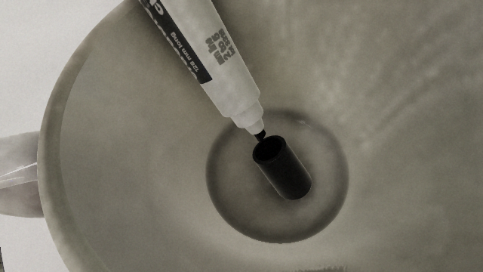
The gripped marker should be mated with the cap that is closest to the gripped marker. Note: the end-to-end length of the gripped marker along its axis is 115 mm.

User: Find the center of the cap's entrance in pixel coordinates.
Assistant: x=268, y=148

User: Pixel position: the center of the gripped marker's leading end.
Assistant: x=262, y=139

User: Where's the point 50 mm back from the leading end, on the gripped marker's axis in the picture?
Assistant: x=186, y=20

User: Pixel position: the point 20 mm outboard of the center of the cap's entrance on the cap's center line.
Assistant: x=246, y=117

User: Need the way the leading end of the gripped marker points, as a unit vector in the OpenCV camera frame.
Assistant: [0.50, 0.70, 0.51]

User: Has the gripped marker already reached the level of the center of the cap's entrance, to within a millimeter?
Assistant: No

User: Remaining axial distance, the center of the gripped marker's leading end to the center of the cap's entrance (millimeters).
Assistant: 6.4 mm

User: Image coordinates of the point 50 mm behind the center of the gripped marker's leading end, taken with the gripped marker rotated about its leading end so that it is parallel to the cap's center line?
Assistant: x=181, y=23

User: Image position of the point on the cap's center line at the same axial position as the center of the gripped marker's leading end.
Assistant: x=261, y=139

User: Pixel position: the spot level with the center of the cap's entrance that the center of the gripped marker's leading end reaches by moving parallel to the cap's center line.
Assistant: x=268, y=148

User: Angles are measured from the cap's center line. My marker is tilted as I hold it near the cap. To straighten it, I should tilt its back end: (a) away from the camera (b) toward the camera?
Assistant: b

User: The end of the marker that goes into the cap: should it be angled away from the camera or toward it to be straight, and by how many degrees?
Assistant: Away from the camera, 2.7°

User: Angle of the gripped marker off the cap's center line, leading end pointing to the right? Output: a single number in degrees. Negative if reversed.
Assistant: -2.1

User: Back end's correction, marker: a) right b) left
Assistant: b
